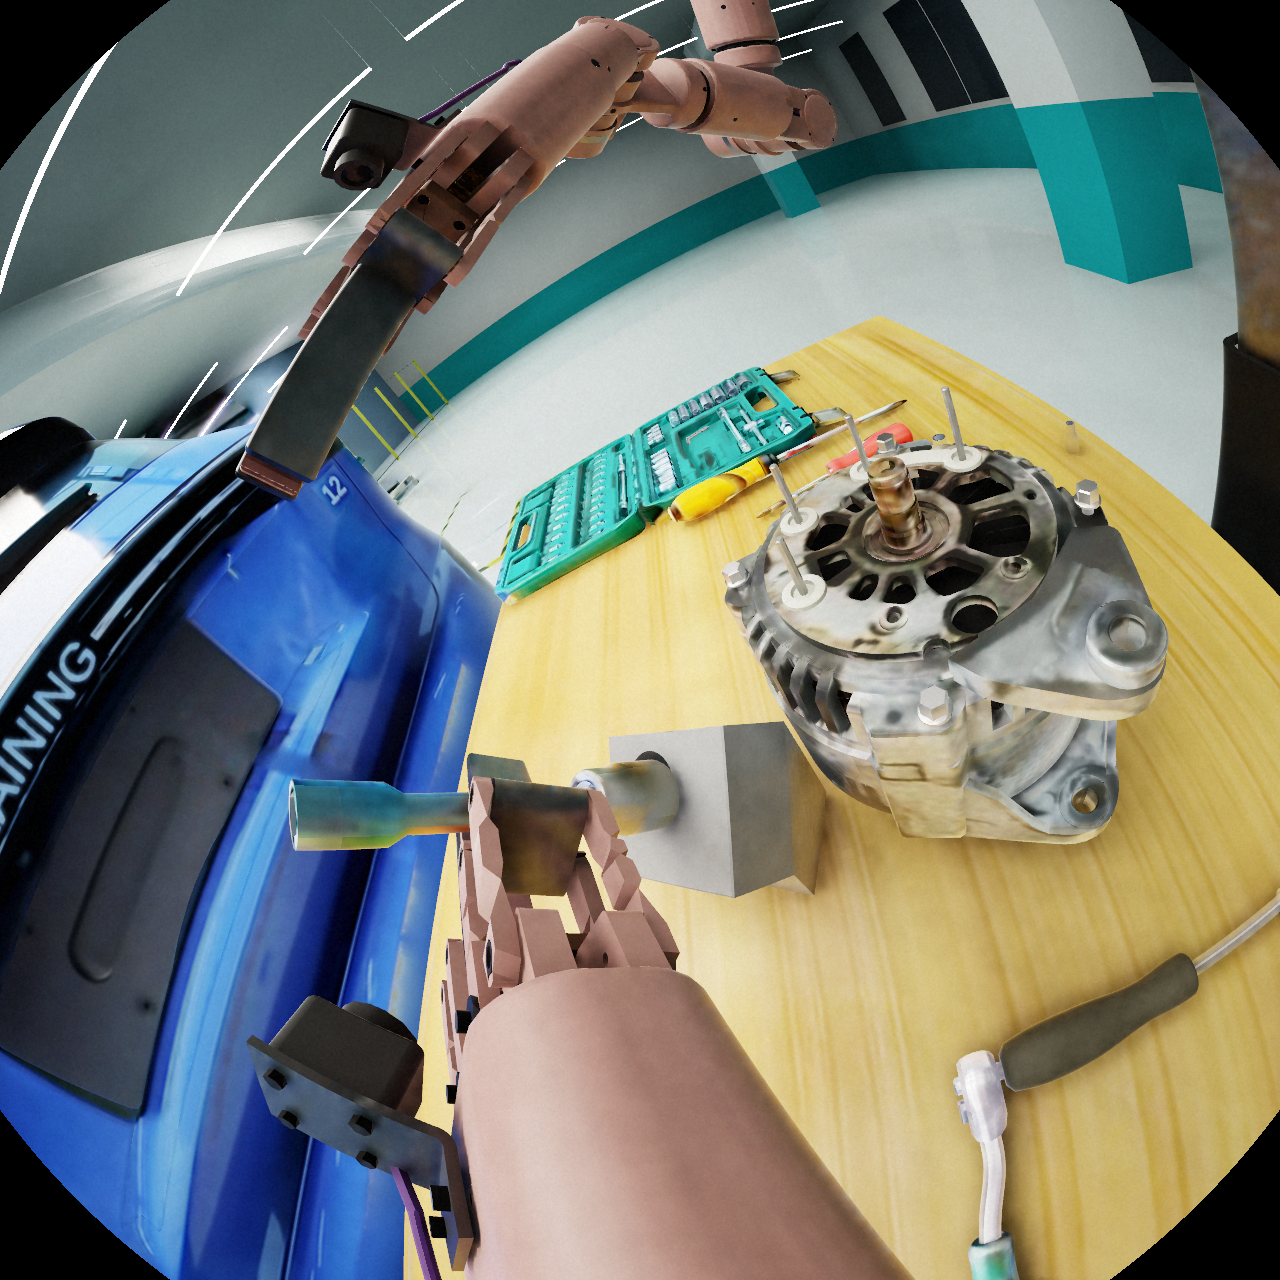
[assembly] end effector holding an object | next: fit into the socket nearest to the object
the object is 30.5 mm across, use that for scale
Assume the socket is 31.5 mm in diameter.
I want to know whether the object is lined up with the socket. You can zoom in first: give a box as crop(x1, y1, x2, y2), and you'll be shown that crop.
crop(400, 580, 780, 960)
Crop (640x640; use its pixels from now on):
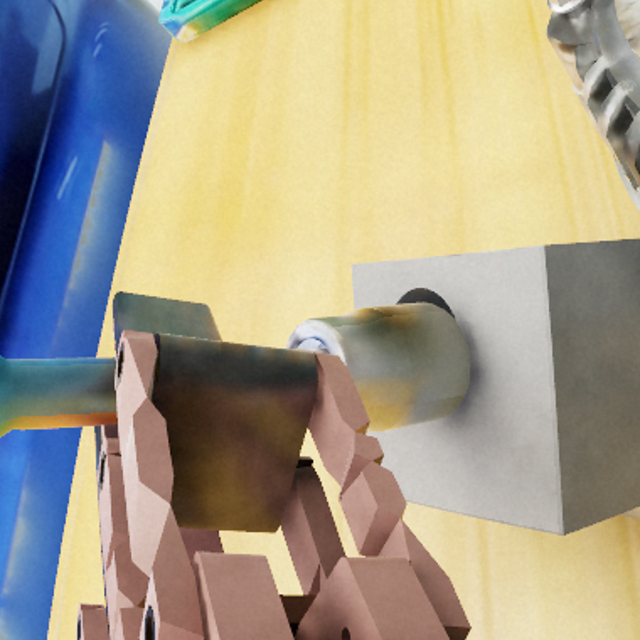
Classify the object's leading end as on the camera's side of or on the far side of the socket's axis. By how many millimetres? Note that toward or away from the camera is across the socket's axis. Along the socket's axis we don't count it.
6.3 mm to the camera's side
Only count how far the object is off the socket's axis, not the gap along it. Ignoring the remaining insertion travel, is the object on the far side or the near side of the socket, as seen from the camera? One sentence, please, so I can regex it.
It is on the near side.
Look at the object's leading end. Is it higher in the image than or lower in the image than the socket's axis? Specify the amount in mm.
3.9 mm lower
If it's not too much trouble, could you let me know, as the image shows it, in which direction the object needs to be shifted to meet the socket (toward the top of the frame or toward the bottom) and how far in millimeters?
Toward the top of the frame, 3.9 mm
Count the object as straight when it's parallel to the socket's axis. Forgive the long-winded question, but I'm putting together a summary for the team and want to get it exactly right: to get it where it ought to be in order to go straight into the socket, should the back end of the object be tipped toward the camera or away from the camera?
Away
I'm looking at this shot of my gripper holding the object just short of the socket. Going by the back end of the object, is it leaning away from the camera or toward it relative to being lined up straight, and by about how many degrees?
Toward the camera, 4°
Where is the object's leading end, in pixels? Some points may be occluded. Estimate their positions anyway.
(429, 361)
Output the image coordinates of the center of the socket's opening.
(423, 346)
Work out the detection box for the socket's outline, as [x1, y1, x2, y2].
[388, 288, 462, 405]
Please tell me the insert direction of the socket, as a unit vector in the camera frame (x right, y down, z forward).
[0.79, 0.06, 0.60]
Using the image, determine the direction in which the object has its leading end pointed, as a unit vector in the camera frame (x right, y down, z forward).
[0.75, 0.08, 0.65]
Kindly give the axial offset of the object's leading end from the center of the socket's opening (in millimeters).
3.7
